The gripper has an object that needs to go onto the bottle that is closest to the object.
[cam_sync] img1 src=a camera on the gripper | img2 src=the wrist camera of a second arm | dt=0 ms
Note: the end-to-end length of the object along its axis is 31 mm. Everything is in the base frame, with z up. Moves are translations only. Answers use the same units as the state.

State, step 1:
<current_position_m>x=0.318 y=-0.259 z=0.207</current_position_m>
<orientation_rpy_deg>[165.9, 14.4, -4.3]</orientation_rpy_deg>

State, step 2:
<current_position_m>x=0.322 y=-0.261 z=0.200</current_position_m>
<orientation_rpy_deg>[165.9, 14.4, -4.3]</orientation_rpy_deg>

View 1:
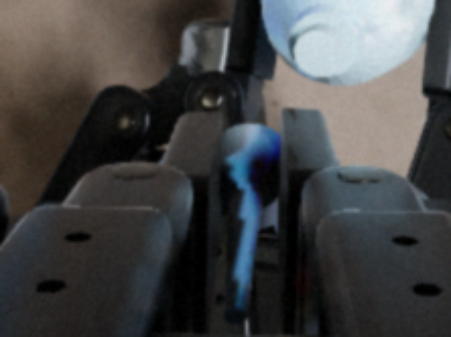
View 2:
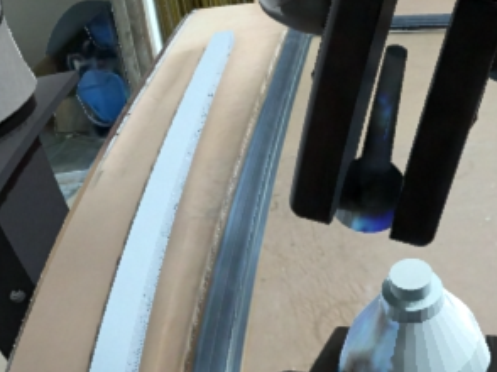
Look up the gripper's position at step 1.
x=0.318 y=-0.259 z=0.207
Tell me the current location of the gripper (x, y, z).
x=0.322 y=-0.261 z=0.200
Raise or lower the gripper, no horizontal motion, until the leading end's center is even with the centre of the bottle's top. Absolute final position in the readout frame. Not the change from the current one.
x=0.322 y=-0.261 z=0.175
